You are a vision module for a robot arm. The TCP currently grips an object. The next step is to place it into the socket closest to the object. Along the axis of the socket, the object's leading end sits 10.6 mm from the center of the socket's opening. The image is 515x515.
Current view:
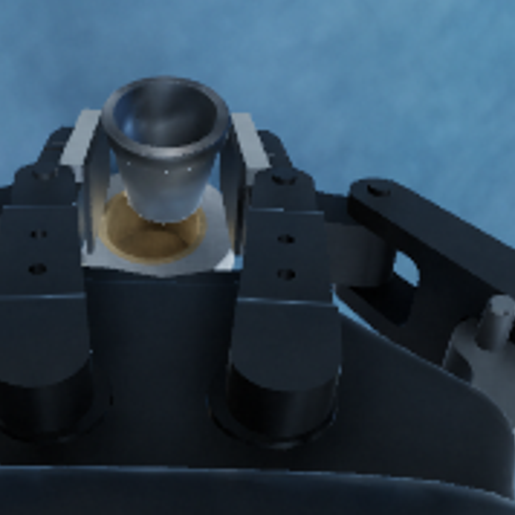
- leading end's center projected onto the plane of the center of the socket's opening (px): (164,223)
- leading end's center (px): (164,197)
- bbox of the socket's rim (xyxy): [103, 190, 199, 259]
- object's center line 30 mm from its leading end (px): (165,115)
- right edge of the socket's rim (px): (199,223)
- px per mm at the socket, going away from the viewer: 2.5
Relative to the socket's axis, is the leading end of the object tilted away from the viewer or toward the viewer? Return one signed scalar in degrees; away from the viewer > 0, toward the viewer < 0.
2.9
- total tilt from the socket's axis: 2.9 degrees
